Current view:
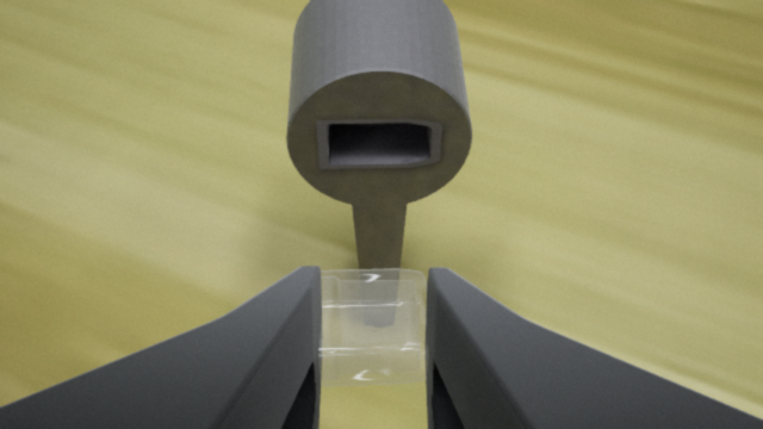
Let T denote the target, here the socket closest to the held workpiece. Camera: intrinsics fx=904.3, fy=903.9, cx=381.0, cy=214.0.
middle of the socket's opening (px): (379, 144)
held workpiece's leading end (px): (371, 282)
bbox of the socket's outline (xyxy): [327, 123, 431, 165]
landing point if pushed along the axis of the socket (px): (368, 141)
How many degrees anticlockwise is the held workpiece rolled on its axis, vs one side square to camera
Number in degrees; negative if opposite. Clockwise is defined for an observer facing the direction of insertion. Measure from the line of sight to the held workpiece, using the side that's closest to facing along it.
2
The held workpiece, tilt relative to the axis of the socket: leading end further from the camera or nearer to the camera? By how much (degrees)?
5 deg further
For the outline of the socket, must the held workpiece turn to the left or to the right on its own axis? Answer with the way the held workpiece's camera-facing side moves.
right
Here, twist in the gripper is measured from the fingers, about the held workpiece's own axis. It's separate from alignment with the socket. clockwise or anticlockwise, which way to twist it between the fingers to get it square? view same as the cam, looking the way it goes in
clockwise
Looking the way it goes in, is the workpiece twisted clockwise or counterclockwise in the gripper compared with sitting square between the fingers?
It's twisted counterclockwise in the gripper.
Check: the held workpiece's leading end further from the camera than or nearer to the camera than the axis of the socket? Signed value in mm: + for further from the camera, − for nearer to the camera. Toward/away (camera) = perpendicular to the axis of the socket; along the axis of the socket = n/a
-0.7
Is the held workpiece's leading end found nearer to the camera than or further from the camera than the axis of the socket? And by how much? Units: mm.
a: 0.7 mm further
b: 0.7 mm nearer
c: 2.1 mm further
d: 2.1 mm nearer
b
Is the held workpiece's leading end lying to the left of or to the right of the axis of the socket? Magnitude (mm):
1.9 mm left
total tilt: 5 deg
